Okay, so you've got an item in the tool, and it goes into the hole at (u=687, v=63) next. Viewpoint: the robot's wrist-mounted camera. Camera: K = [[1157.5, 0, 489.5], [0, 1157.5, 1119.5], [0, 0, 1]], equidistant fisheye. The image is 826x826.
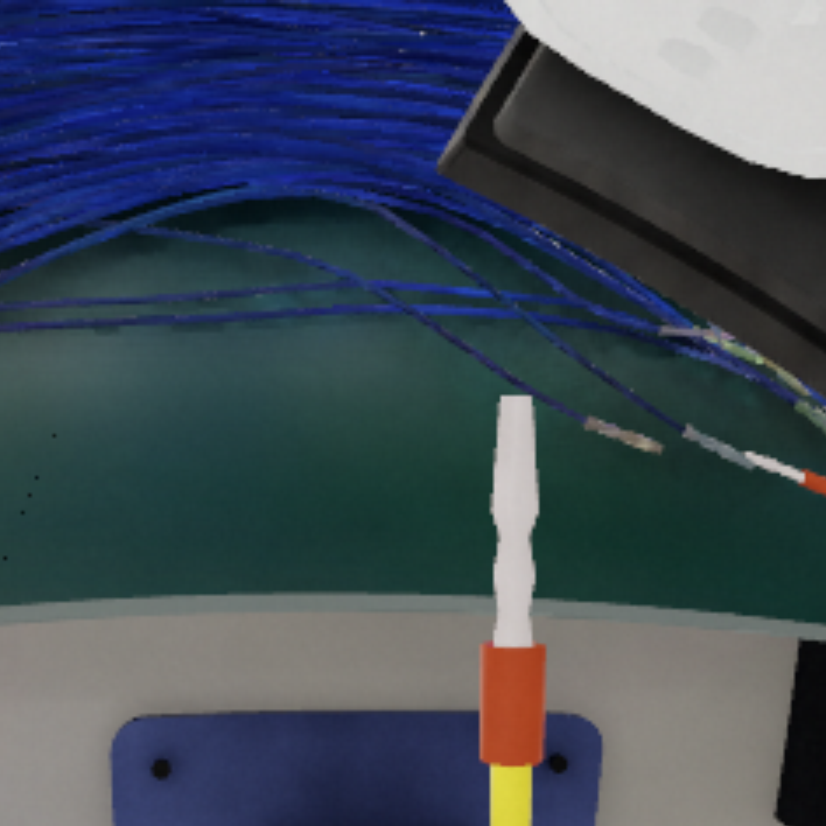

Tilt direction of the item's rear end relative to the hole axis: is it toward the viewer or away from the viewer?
Away

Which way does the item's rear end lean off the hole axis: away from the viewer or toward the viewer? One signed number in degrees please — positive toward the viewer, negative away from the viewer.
-5

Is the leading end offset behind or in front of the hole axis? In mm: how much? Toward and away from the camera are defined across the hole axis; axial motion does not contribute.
6.9 mm behind

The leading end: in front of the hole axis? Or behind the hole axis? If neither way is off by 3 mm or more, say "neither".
Behind

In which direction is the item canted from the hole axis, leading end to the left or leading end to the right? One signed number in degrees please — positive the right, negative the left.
-25

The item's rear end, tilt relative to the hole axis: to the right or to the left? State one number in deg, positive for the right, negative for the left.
25

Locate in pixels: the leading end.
(516, 396)

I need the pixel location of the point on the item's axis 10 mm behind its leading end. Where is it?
(513, 604)

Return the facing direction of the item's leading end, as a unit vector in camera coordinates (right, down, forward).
[0.01, -0.86, -0.51]

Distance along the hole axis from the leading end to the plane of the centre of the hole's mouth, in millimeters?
16.2 mm

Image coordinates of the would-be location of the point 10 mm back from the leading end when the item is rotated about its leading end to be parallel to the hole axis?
(421, 584)

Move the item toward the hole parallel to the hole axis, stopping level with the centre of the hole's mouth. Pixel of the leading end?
(667, 125)

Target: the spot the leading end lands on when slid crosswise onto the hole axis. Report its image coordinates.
(516, 362)
